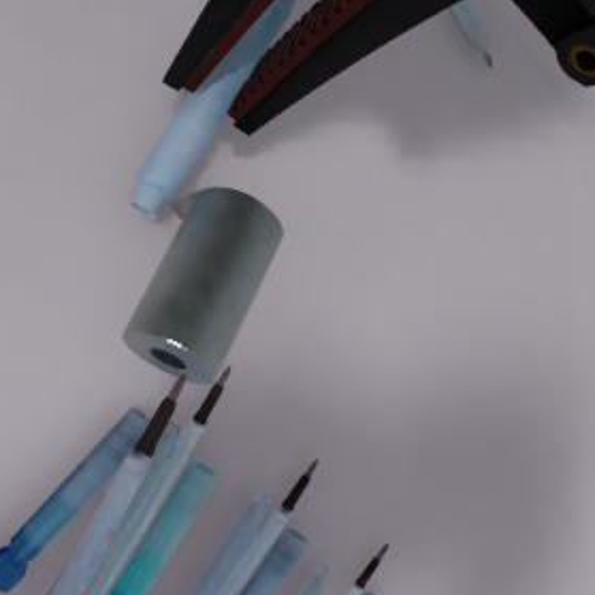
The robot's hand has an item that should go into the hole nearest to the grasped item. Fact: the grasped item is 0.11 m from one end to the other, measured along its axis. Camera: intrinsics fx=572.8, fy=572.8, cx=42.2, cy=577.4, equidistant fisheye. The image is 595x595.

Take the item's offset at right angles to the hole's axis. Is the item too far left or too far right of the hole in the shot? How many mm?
Right, 4.9 mm
